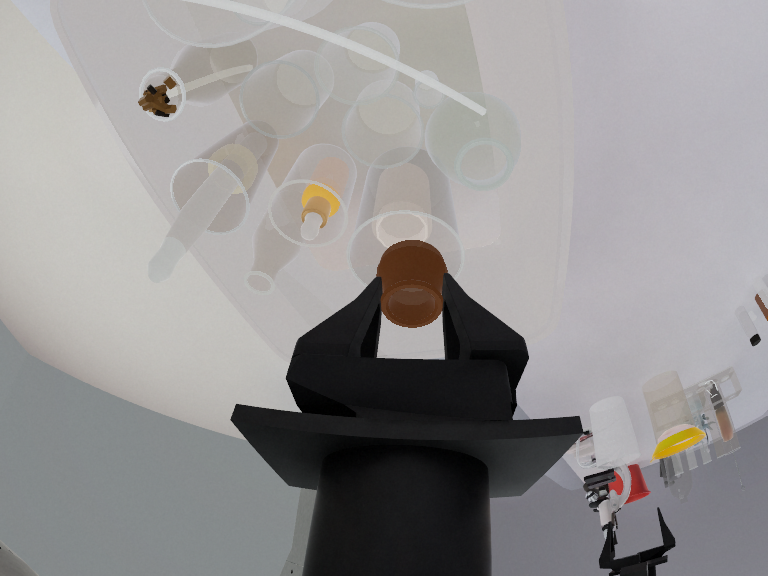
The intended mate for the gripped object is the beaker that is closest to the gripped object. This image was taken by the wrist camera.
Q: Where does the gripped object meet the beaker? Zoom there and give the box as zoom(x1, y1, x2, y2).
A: zoom(270, 150, 500, 380)
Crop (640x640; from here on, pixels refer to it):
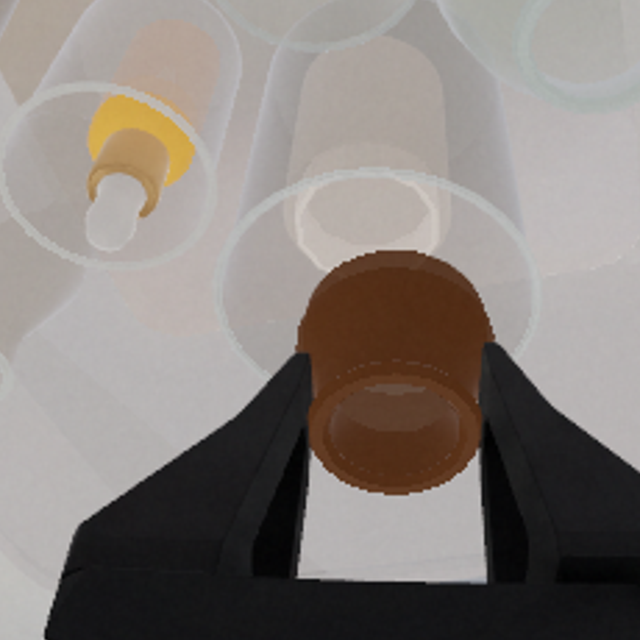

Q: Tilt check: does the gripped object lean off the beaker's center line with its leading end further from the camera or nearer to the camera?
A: further

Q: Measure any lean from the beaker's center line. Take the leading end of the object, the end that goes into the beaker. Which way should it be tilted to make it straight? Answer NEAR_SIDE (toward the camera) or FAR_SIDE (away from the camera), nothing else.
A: NEAR_SIDE

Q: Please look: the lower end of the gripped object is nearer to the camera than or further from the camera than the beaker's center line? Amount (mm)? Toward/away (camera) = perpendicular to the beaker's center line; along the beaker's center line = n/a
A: nearer, 0.2 mm

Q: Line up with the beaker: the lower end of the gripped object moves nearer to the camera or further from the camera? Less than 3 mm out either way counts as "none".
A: none

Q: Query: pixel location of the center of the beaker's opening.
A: (377, 308)

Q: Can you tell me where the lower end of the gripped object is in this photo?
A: (395, 326)

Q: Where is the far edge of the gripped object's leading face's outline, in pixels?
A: (393, 394)

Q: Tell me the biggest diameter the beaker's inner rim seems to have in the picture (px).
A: 313 px

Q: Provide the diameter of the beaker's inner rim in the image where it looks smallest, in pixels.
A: 233 px

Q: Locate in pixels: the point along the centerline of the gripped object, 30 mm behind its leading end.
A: (394, 423)

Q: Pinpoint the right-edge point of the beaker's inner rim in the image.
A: (533, 313)

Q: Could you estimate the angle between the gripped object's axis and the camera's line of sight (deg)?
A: 38 deg

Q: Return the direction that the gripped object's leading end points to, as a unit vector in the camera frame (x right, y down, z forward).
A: [0.07, -0.66, 0.75]

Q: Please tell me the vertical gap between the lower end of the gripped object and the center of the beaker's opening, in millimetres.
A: 5.6 mm

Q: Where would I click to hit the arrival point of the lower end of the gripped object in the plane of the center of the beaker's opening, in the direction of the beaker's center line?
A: (395, 308)

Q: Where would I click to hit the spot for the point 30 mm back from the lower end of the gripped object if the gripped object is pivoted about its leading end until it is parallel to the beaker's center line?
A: (393, 434)
